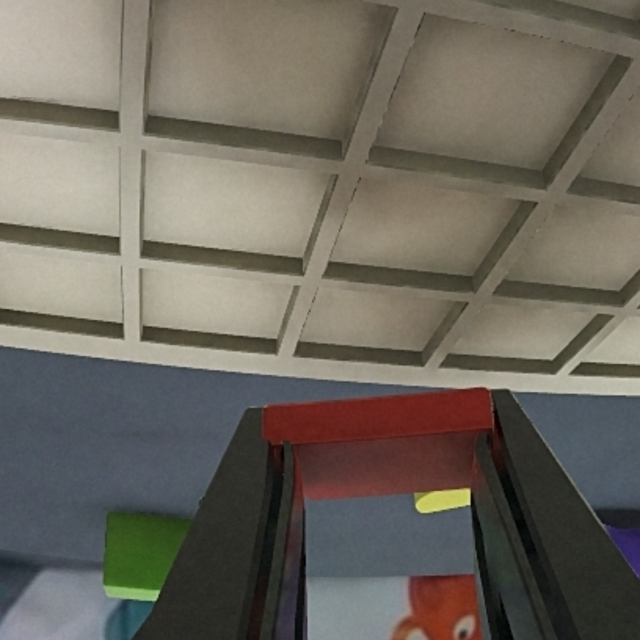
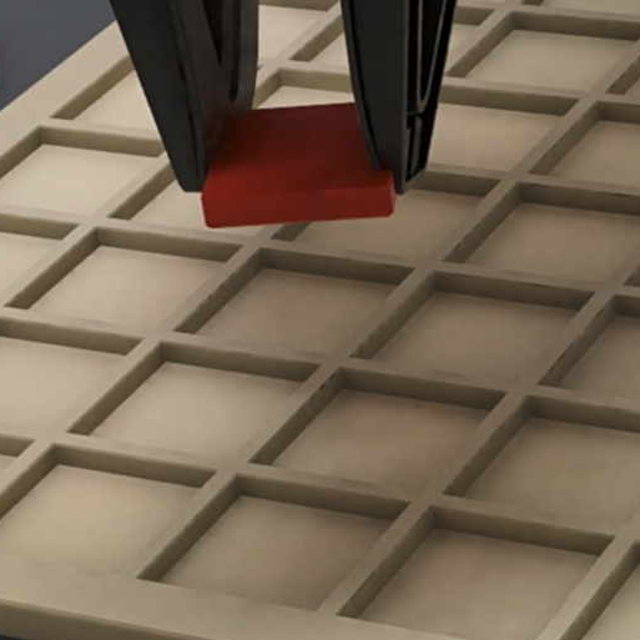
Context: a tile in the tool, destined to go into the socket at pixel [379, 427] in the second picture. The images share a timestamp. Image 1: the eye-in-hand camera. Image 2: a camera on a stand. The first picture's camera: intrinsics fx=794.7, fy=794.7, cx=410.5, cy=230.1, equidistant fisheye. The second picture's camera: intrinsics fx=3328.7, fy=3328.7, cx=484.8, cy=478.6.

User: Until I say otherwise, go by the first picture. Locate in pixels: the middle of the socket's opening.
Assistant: (424, 242)
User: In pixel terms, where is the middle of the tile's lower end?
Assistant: (387, 432)
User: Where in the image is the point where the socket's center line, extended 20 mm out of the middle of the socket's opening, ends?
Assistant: (433, 360)
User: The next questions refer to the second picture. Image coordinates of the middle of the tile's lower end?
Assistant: (309, 178)
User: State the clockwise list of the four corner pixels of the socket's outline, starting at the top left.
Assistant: (340, 367), (507, 392), (420, 490), (248, 462)
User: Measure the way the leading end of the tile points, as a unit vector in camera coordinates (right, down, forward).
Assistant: [0.11, 0.83, 0.54]
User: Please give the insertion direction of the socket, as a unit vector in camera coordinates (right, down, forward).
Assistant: [0.11, 0.85, 0.52]
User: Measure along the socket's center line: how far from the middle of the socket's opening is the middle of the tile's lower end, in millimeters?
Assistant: 33.7 mm
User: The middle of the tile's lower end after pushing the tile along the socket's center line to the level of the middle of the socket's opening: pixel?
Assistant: (342, 393)
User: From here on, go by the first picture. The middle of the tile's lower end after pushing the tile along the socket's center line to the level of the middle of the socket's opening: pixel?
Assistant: (376, 209)
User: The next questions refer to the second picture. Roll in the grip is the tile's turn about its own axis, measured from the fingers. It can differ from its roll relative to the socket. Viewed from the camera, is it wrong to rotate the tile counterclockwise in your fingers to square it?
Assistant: Yes
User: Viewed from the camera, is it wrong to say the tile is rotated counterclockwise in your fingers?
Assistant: No
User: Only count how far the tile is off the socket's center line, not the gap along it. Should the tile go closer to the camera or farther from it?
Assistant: Closer
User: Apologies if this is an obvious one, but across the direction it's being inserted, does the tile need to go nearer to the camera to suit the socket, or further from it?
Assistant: nearer
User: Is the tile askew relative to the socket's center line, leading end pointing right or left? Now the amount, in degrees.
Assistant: 0°
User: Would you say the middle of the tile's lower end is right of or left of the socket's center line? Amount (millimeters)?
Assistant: Left, 4.3 mm
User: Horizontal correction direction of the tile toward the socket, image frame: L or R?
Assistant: R
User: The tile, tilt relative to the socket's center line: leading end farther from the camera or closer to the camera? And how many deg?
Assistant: Farther, 1°
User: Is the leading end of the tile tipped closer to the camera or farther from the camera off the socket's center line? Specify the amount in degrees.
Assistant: Farther, 1°
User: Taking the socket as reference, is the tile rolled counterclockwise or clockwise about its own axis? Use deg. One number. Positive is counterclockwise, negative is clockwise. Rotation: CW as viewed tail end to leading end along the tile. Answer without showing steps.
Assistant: 22
